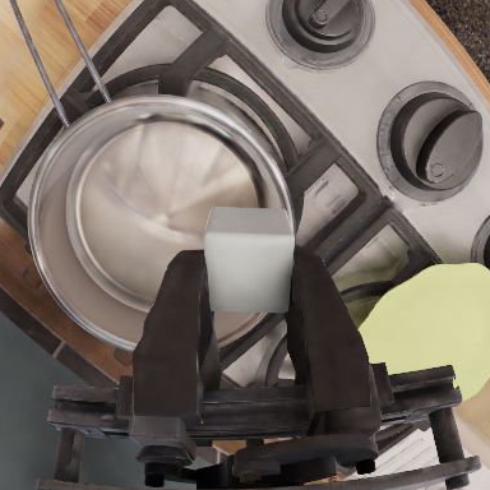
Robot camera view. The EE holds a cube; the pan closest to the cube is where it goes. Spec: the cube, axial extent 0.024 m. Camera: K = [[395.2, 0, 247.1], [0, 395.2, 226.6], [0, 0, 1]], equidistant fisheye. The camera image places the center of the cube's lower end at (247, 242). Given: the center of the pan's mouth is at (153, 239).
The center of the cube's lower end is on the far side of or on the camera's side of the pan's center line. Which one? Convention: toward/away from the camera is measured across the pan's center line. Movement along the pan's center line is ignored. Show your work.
Leading end at (247, 242), pan at (153, 239)
Gap along the axis ≈ 5.9 mm
Pushed straight in, it lands at (247, 236)
Its miss has a component of 29.7 px towards the camera
Scale that way ≈ 2.8 px/mm
Offset = 29.7 / 2.8 = 10.6 mm
=> Camera's side
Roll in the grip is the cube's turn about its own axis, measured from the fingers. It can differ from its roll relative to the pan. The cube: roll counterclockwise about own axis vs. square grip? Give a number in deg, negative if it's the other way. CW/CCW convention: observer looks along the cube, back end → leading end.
-5
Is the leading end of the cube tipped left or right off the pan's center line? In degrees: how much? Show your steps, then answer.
Leading end at (247, 242)
20 mm back along its center line: (249, 268)
If it were straight, that would be at (248, 266)
The difference has a component of 0.8 px right
At about 3.62 px/mm, that's 0.8 / 3.62 = 0.2 mm
Its back end leans asin(0.2 / 20) = 1° that way, so its leading end points left
=> 1° left
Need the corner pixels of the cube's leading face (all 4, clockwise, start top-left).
(210, 205), (287, 208), (281, 276), (210, 274)
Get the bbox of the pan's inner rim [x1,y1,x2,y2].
[36, 105, 286, 350]
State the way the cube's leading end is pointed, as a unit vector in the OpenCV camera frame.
[-0.02, -0.32, 0.95]
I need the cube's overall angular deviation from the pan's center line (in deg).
1
